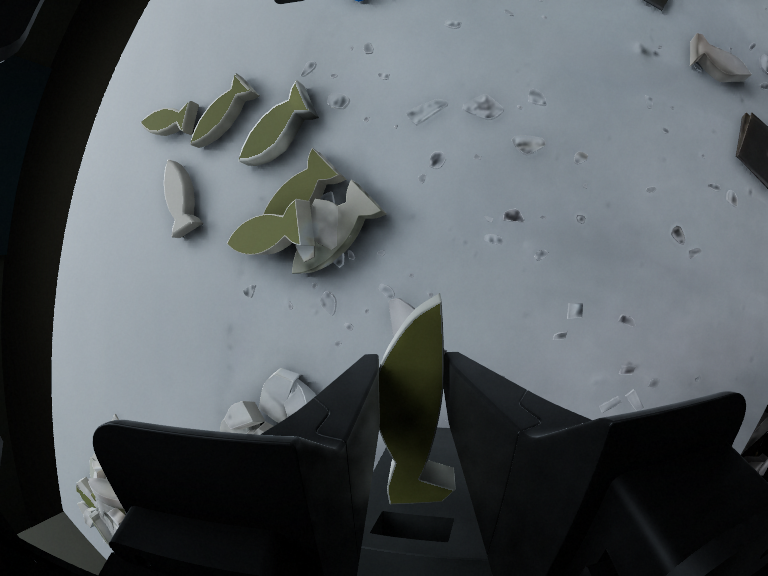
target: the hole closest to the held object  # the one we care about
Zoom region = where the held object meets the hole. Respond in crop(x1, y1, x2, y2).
crop(110, 120, 550, 560)
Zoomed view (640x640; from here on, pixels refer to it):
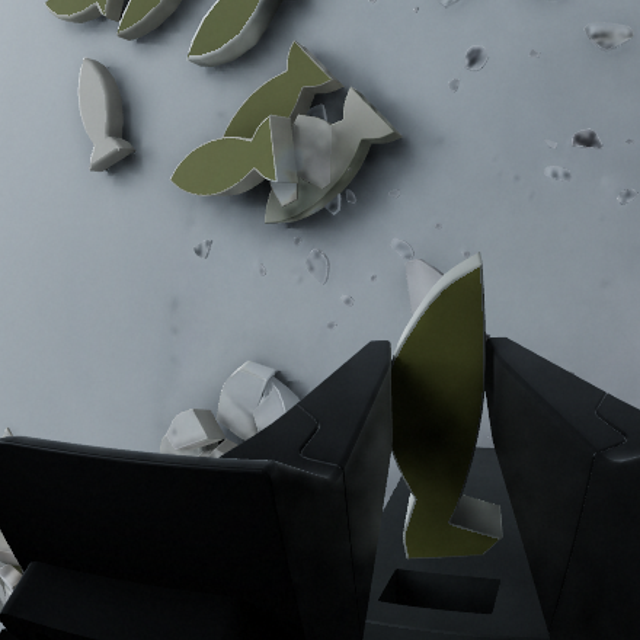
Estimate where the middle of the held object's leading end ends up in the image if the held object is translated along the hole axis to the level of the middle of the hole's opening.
[443, 591]
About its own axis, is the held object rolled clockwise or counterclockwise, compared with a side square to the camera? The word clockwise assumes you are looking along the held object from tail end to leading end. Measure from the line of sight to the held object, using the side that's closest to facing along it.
Counterclockwise
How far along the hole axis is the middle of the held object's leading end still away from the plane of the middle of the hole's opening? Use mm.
14.1 mm
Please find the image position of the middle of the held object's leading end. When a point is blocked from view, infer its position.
[445, 543]
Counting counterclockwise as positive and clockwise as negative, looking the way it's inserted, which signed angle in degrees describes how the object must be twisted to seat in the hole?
-10.9°
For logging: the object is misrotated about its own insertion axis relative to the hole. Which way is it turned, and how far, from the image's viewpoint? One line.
counterclockwise 10.9 degrees
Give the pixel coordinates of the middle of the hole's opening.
[441, 591]
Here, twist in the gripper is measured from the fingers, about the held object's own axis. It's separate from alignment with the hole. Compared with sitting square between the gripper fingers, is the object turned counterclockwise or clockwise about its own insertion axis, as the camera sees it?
Clockwise
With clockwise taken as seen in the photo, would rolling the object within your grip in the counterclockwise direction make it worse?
No
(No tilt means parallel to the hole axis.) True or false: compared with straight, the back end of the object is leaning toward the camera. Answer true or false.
true
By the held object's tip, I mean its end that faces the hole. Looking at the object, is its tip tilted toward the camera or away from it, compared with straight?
away
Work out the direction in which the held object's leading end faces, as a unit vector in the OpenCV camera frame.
[0.01, 1.00, 0.08]
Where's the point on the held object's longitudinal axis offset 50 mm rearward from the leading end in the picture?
[449, 322]
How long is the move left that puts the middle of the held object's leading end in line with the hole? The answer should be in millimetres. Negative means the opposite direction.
0.6
